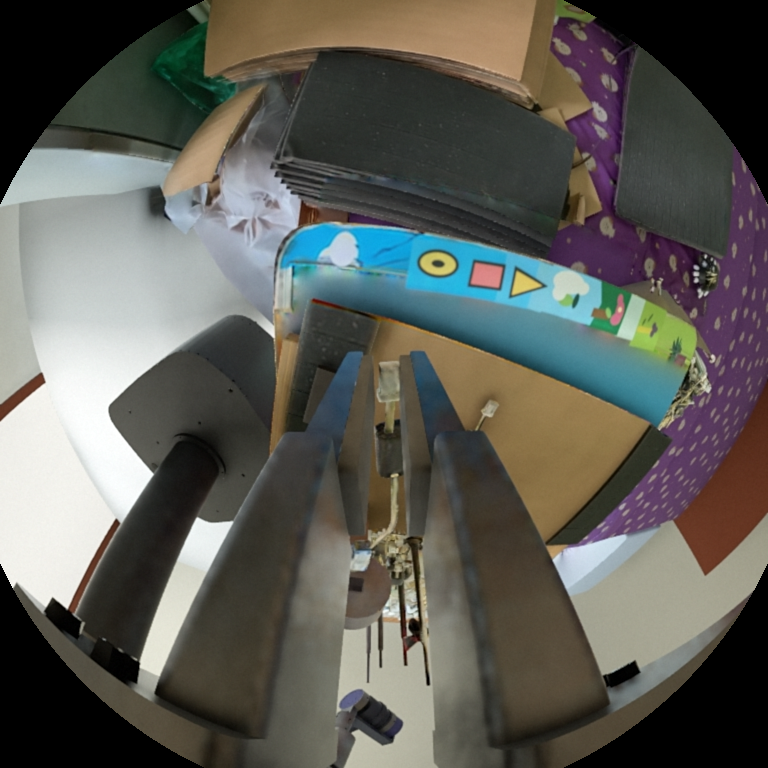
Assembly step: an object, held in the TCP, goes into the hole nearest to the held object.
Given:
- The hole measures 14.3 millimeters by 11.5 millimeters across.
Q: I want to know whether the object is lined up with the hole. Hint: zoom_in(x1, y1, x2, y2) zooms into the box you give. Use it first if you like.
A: zoom_in(310, 500, 410, 600)
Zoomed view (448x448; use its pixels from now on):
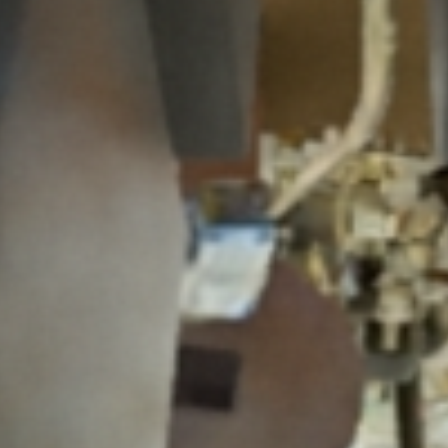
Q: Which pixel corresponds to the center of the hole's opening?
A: (196, 377)
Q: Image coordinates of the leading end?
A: (209, 293)
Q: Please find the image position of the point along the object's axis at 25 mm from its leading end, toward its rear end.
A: (226, 217)
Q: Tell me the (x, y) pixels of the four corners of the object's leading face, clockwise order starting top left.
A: (164, 270), (242, 262), (255, 315), (175, 324)
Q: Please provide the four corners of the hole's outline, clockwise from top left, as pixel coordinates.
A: (155, 340), (243, 351), (238, 414), (147, 403)
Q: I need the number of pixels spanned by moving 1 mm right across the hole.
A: 6.4
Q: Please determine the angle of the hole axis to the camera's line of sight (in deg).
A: 21.2
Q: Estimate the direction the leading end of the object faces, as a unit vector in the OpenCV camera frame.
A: [-0.16, 0.86, 0.49]
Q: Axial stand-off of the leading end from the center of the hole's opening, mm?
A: 27 mm
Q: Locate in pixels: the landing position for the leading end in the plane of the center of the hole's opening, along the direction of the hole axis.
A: (197, 358)
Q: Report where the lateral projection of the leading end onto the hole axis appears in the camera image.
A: (207, 313)
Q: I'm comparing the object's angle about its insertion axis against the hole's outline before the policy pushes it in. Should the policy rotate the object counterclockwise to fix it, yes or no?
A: No.
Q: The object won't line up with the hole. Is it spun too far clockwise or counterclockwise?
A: It's spun 15.6° too far counterclockwise.
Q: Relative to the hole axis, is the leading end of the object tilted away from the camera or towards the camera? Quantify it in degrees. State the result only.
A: 0.1° away
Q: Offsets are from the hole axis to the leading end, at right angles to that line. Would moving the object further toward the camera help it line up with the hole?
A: Yes
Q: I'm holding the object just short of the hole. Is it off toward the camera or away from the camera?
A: It's off away from the camera.
